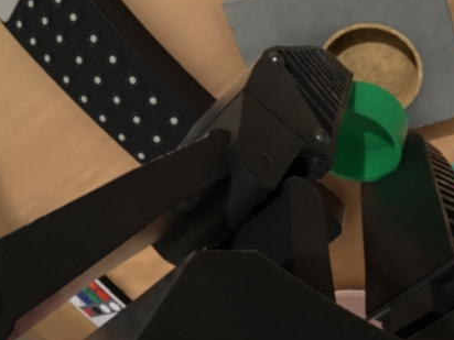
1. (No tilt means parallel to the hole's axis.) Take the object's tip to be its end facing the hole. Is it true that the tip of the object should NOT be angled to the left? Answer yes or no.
no
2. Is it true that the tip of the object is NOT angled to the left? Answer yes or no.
yes
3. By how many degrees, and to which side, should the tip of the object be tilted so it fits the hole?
8° to the left
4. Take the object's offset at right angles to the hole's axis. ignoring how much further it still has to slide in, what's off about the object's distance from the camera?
it's too far
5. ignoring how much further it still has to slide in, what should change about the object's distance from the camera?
make it closer
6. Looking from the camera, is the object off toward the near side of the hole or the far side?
Far side
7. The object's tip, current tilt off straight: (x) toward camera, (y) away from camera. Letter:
x
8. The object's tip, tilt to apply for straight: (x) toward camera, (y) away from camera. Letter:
y
